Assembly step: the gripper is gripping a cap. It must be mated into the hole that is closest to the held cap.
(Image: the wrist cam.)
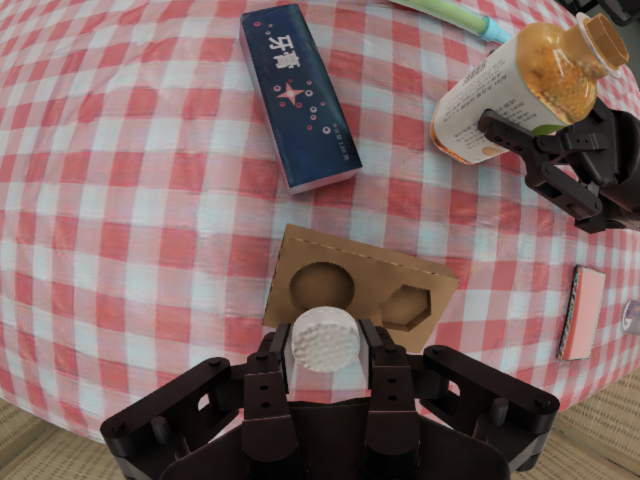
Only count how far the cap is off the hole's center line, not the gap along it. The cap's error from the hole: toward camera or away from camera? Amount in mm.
Away from camera, 14 mm.
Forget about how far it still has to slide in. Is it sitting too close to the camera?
No
